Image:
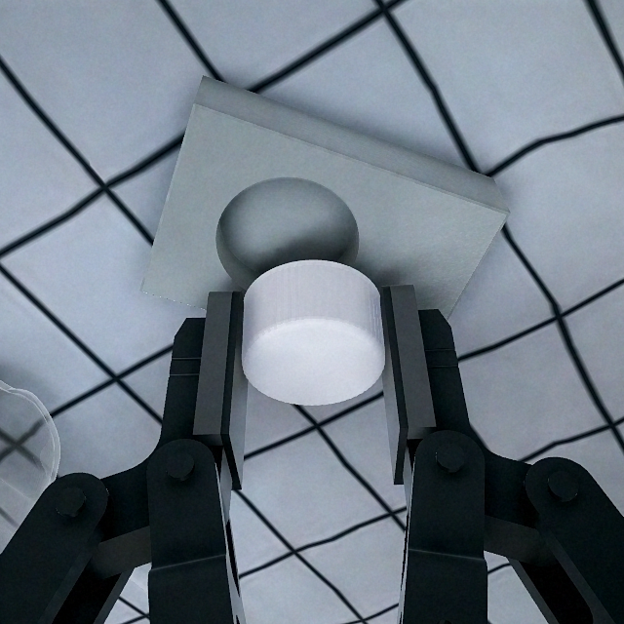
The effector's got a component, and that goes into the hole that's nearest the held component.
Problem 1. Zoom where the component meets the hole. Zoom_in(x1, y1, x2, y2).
zoom_in(80, 70, 460, 450)
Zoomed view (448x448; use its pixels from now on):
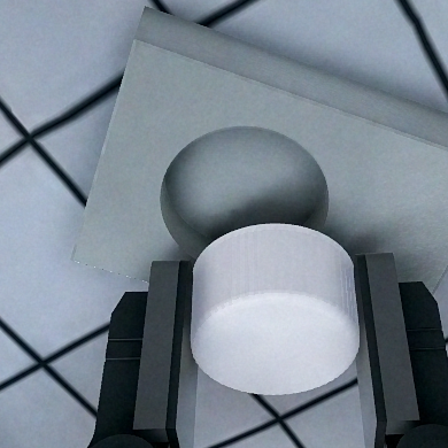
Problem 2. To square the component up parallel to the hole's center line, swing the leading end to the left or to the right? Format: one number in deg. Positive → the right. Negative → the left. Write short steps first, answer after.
Leading end at [273, 279]
10 mm back along its center line: [274, 320]
If it were straight, that would be at [274, 310]
The difference has a component of 0.1 px to the right
At about 5.42 px/mm, that's 0.1 / 5.42 = 0.0 mm
Its rear end leans asin(0.0 / 10) = 0° that way
Answer: 0
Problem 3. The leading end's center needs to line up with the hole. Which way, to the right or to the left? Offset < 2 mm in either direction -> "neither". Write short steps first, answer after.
Leading end at [273, 279], hole at [244, 203]
Gap along the axis ≈ 7.3 mm
Pushed straight in, it lands at [273, 258]
Its miss has a component of 28.0 px to the right
Scale that way ≈ 5.12 px/mm
Offset = 28.0 / 5.12 = 5.5 mm
Answer: left
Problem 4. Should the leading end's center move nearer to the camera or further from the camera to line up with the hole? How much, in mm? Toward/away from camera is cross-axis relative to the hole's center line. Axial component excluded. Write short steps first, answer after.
Leading end at [273, 279], hole at [244, 203]
Gap along the axis ≈ 7.3 mm
Pushed straight in, it lands at [273, 258]
Its miss has a component of 55.4 px further from the camera
Scale that way ≈ 4.36 px/mm
Offset = 55.4 / 4.36 = 12.7 mm
Answer: 12.7 mm nearer
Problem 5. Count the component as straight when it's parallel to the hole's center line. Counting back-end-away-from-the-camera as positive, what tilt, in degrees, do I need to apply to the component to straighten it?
-14 degrees
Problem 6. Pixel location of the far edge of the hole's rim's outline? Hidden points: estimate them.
[245, 273]
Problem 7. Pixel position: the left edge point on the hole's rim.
[160, 204]
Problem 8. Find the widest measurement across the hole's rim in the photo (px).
169
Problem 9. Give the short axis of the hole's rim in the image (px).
146
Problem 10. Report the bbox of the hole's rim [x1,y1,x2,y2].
[160, 126, 328, 272]
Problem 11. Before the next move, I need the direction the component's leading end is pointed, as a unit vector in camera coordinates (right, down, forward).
[-0.02, -0.76, 0.65]
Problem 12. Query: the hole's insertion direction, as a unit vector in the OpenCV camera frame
[-0.02, -0.58, 0.82]
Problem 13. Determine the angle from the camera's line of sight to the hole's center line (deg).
30
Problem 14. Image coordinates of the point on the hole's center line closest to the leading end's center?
[244, 223]
